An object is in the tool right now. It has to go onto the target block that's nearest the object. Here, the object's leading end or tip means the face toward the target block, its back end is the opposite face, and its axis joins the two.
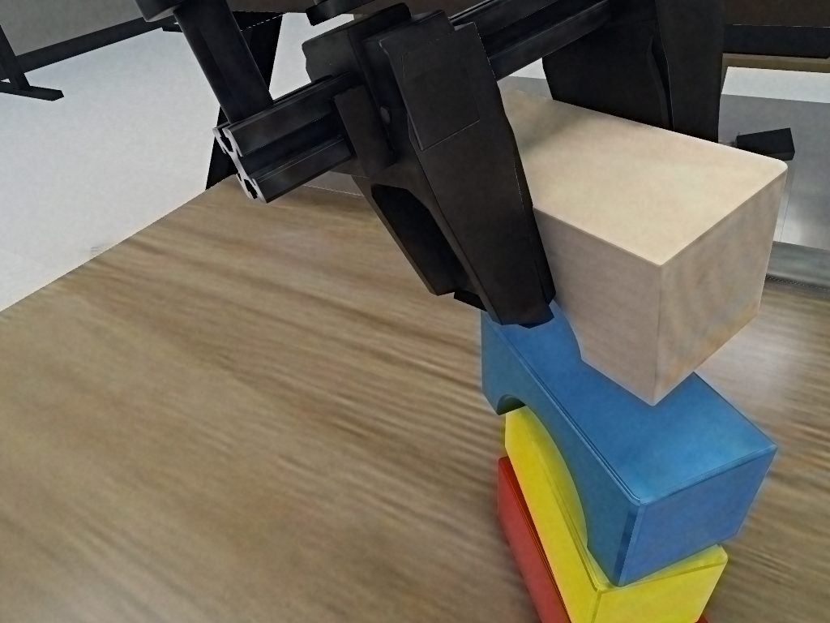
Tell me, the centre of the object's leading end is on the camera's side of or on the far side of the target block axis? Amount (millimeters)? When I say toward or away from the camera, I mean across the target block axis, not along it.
4.6 mm to the far side
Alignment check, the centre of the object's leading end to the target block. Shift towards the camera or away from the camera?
Towards
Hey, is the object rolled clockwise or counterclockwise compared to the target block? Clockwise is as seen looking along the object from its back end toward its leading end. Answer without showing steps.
Counterclockwise
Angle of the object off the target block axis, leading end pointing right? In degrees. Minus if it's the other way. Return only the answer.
6
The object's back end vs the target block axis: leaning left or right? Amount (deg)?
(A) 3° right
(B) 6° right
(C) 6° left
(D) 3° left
C
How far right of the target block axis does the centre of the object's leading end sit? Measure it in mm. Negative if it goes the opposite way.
-8.4
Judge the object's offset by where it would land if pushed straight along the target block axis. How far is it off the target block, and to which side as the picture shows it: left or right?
8.4 mm to the left
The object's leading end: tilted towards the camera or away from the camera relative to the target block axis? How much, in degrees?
5° away
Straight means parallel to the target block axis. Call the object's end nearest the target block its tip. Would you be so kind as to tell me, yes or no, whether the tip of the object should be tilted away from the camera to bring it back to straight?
No
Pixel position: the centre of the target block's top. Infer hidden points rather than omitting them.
(606, 365)
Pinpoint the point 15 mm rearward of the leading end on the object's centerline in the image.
(570, 220)
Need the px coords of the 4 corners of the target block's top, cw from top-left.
(476, 306), (585, 271), (783, 445), (637, 509)
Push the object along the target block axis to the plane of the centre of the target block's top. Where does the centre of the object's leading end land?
(567, 345)
